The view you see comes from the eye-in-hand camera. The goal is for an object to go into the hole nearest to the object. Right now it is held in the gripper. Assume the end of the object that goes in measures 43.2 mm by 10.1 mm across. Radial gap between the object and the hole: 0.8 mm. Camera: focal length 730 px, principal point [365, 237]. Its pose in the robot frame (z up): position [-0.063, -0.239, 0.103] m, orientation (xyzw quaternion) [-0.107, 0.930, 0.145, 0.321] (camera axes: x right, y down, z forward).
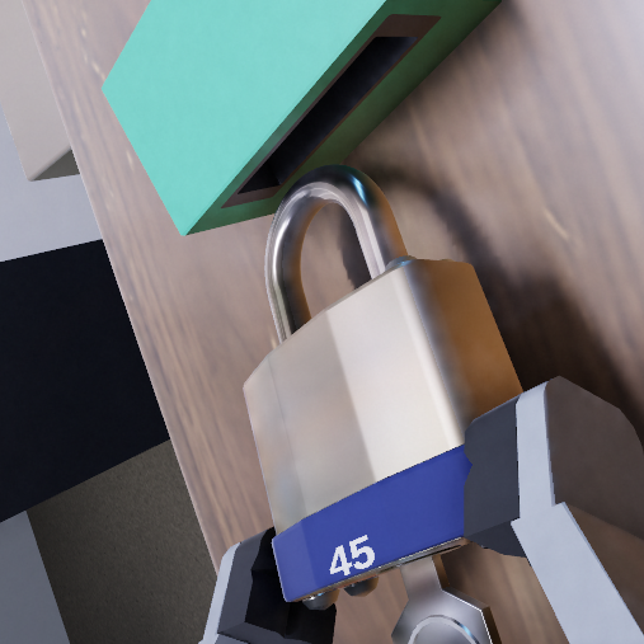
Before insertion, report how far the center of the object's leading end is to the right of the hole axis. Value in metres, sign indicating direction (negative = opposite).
-0.009

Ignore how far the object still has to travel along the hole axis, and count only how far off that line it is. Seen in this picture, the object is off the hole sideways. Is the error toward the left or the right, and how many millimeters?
Toward the left, 9 mm

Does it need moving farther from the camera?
No.

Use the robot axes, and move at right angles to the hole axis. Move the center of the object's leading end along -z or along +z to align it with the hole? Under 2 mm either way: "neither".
+z

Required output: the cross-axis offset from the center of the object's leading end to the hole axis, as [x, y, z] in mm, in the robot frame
[-10.9, -12.3, 6.1]

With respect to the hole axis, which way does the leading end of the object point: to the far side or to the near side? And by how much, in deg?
Far side, 14°

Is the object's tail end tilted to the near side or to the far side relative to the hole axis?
Near side

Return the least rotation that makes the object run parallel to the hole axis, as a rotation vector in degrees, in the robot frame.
[-12, -14, 0]

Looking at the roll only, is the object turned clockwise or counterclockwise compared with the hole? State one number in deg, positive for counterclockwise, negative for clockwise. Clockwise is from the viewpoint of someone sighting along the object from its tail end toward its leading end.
-1

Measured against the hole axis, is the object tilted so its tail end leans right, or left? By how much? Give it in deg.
Left, 11°

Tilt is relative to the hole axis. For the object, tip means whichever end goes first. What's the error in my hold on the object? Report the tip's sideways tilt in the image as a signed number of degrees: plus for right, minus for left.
11°

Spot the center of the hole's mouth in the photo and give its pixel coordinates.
[321, 121]

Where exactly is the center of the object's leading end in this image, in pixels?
[303, 181]

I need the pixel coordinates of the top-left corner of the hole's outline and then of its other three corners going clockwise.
[375, 36], [419, 36], [280, 185], [236, 194]

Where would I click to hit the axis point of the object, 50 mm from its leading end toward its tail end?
[377, 424]

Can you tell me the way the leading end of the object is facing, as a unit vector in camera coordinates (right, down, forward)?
[-0.29, -0.86, 0.43]

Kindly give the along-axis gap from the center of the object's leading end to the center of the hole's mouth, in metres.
0.003 m

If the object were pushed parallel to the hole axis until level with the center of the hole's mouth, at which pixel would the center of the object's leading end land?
[295, 168]

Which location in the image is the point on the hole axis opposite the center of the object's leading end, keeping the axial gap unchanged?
[329, 134]
